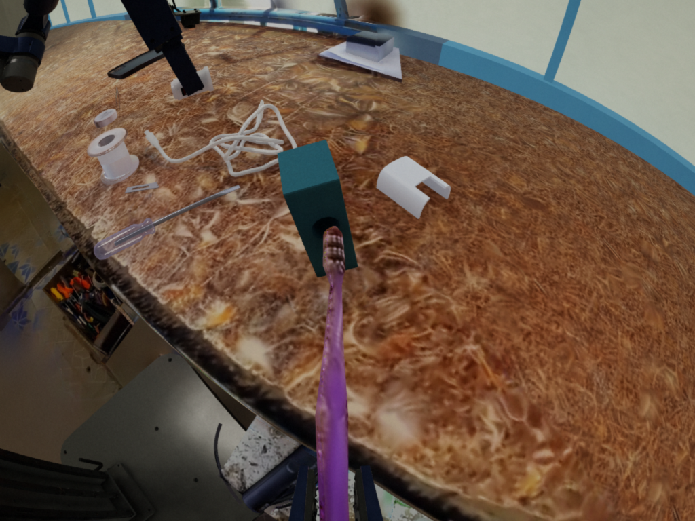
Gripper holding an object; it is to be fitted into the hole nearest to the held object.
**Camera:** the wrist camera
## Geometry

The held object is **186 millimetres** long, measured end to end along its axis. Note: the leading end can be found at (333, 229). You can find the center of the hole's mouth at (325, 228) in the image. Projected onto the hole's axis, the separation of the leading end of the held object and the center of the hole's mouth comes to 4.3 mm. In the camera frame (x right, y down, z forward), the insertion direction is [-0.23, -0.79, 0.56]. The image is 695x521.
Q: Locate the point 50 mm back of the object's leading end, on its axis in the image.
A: (333, 304)

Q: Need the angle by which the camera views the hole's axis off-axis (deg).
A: 49 degrees

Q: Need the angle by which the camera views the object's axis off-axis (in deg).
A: 51 degrees

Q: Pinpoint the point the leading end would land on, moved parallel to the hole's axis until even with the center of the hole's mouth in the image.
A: (331, 224)

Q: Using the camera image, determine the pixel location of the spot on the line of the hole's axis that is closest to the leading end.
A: (326, 233)

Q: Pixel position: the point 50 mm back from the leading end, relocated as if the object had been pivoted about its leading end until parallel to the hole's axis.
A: (352, 300)

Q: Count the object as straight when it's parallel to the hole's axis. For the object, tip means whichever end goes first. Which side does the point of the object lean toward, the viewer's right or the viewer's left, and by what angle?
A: The viewer's right, 12°

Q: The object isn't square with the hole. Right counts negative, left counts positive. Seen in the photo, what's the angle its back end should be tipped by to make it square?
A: -12°

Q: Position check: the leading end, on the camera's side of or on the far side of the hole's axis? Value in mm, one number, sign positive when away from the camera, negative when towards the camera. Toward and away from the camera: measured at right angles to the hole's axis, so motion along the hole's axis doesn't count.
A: -2
